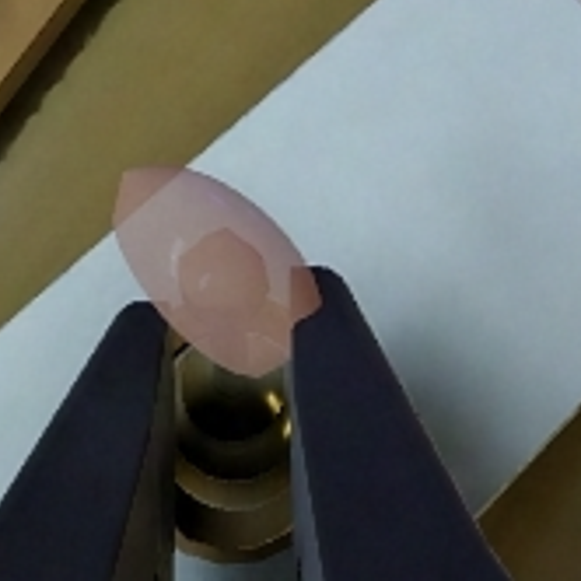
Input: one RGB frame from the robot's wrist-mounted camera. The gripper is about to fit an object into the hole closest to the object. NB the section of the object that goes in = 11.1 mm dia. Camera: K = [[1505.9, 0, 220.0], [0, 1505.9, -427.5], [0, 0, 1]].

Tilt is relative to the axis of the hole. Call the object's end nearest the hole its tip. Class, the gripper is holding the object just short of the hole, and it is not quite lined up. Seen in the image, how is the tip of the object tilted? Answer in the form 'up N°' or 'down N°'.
down 17°
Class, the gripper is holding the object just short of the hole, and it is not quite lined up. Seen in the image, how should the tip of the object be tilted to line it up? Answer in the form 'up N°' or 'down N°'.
up 17°
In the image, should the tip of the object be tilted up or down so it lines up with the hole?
up
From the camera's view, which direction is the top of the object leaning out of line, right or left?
Left
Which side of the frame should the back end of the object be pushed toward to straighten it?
Right
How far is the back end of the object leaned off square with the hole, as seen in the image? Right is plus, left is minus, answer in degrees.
-2°
